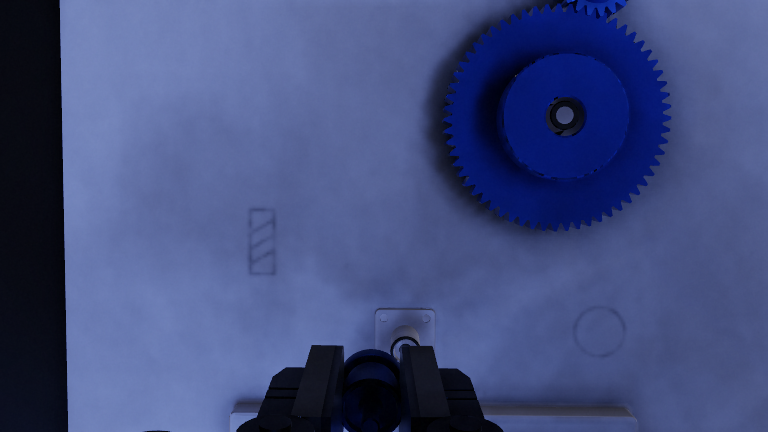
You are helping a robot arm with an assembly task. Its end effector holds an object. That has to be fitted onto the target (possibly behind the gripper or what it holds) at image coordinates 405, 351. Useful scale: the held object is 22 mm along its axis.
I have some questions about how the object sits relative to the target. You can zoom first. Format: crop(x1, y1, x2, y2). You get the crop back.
crop(310, 272, 470, 432)
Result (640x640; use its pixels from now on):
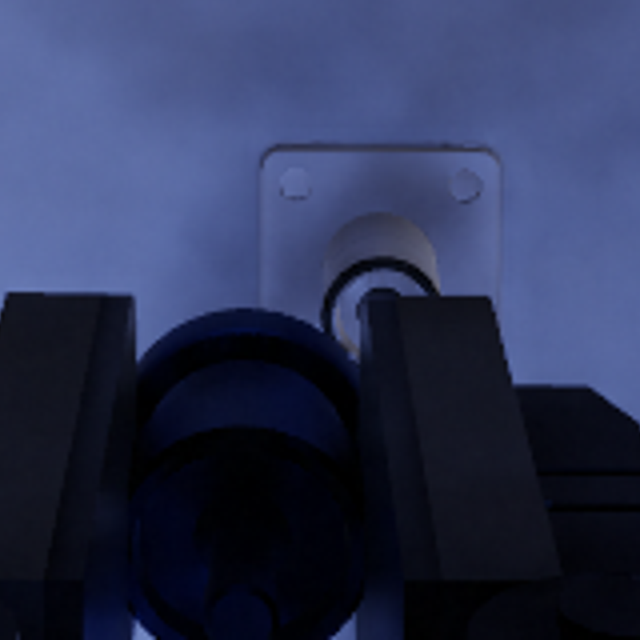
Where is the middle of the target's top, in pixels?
(383, 319)
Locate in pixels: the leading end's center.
(246, 426)
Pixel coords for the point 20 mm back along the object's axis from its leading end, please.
(240, 596)
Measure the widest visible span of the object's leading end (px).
261 px
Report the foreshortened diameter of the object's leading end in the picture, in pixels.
240 px
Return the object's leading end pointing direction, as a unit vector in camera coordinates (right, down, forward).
[0.00, -0.21, 0.98]
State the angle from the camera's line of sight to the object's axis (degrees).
25°
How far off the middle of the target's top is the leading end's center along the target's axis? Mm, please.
Can't tell exactly when looking along the axis: probably 20 to 41 mm. A look from the side would help.
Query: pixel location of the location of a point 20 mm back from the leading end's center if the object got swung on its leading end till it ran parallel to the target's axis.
(233, 540)
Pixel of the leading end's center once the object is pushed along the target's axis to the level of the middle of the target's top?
(263, 286)
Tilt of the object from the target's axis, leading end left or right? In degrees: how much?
left, 1°
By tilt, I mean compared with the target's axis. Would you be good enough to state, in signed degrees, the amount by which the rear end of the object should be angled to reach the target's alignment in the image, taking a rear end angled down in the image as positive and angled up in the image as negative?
-8°
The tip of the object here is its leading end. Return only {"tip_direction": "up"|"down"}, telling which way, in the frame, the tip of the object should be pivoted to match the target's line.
{"tip_direction": "down"}
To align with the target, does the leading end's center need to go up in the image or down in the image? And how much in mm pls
down, 2.3 mm
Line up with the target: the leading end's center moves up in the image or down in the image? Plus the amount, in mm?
down, 2.3 mm
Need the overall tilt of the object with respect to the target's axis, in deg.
8°
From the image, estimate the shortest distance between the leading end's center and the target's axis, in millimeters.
8.5 mm
